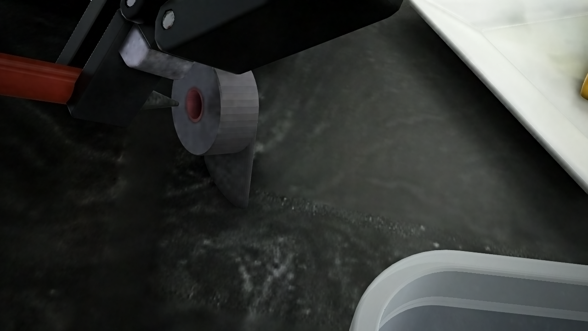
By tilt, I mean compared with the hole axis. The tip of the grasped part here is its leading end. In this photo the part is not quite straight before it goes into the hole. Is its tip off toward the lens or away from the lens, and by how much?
Away from the lens, 9°
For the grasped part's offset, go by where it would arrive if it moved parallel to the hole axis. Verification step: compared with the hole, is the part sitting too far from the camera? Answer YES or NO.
NO
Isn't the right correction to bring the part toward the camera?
No
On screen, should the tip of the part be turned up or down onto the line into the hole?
up
